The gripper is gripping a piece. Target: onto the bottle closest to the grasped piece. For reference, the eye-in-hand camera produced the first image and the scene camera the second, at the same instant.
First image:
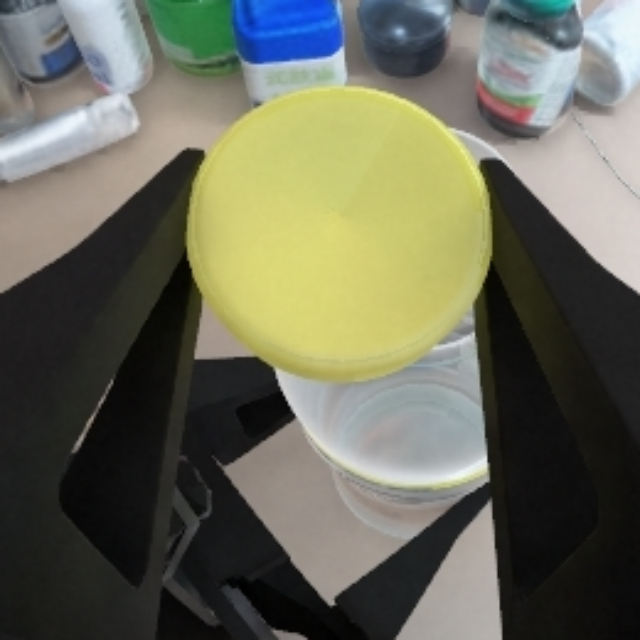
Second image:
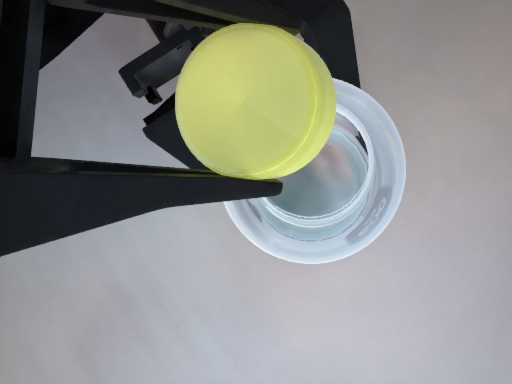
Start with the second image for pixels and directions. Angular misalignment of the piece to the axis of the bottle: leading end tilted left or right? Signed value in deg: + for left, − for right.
-14
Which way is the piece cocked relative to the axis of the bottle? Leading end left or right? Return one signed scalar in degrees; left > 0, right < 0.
-14
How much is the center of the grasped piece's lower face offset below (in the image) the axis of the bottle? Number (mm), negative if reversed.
-14.6
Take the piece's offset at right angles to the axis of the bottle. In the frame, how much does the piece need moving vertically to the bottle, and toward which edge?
14.6 mm, toward the bottom edge
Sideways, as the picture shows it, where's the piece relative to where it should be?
Too far left
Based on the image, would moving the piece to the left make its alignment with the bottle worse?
Yes
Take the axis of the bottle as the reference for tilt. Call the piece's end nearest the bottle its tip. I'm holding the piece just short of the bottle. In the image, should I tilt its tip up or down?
Down
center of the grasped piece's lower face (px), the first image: (339, 250)
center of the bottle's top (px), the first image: (420, 204)
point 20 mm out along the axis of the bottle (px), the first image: (418, 138)
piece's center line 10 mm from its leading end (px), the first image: (339, 233)
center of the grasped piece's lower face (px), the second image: (265, 105)
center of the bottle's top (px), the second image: (311, 159)
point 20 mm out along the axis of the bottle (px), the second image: (311, 154)
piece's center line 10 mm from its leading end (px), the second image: (253, 103)
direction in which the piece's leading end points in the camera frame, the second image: [0.32, -0.04, 0.94]
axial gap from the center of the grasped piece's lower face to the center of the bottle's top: 11.1 mm
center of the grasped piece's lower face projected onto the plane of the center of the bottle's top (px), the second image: (267, 111)
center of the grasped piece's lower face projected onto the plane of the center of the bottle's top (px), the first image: (345, 281)
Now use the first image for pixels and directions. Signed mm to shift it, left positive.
-14.0 mm
